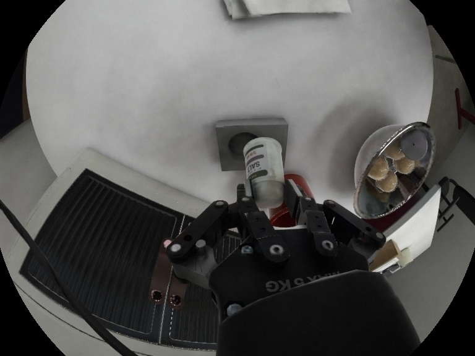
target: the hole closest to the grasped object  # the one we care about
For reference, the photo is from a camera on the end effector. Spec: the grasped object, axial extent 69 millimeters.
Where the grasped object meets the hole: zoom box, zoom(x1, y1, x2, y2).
zoom(190, 100, 320, 230)
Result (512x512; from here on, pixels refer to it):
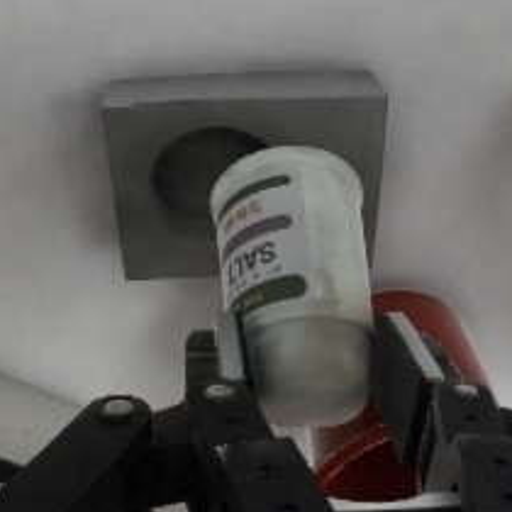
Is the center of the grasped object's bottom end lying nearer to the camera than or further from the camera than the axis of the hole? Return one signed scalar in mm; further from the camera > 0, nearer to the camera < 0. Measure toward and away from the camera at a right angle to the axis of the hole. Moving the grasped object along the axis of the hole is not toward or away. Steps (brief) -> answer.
Leading end at (286, 197), hole at (216, 190)
Gap along the axis ≈ 22.6 mm
Pushed straight in, it lands at (277, 163)
Its miss has a component of 17.0 px nearer to the camera
Scale that way ≈ 2.7 px/mm
Offset = 17.0 / 2.7 = 6.3 mm
=> -6.3
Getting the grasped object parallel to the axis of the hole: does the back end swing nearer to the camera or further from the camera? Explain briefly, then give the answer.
If it were straight, the grasped object would be seen about 30° from end-on
It's seen about 50° from end-on
Its back end leans 50 - 30 = 20° further from the camera, so its leading end points nearer to the camera
=> Nearer
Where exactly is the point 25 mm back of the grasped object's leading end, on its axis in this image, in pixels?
(295, 267)
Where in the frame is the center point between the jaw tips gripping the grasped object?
(302, 349)
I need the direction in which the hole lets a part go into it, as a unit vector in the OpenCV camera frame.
[0.00, -0.62, 0.78]
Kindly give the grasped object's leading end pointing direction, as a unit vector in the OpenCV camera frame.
[-0.02, -0.86, 0.52]
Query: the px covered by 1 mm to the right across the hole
3.0
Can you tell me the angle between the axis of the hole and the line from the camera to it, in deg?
29
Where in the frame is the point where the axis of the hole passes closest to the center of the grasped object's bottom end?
(219, 226)
